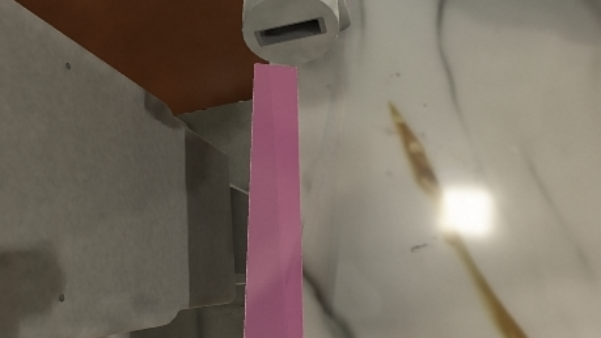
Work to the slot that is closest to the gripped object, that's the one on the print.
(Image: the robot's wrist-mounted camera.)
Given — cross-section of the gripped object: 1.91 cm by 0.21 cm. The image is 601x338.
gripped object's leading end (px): (275, 66)
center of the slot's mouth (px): (290, 32)
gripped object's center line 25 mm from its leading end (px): (275, 110)
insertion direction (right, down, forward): [0.03, -0.89, 0.45]
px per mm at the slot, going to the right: 2.4
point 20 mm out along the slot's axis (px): (290, 69)
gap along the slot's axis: 5.2 mm
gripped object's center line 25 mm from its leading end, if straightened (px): (275, 112)
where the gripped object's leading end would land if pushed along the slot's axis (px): (275, 57)
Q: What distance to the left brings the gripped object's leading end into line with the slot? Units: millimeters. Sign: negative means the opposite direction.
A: -6.1
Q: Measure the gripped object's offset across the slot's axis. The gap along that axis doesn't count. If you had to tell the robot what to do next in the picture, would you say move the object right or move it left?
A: I'd say move it right.
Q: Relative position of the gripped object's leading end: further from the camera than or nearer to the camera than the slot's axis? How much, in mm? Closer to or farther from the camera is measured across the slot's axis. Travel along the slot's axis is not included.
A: 15.0 mm further
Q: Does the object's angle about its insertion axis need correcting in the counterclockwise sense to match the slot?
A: Yes.
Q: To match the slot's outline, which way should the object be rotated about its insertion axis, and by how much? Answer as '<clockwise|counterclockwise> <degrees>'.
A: counterclockwise 26
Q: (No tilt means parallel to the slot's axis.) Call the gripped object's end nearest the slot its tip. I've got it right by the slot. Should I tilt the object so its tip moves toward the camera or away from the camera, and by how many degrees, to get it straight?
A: Tip toward the camera, 4°
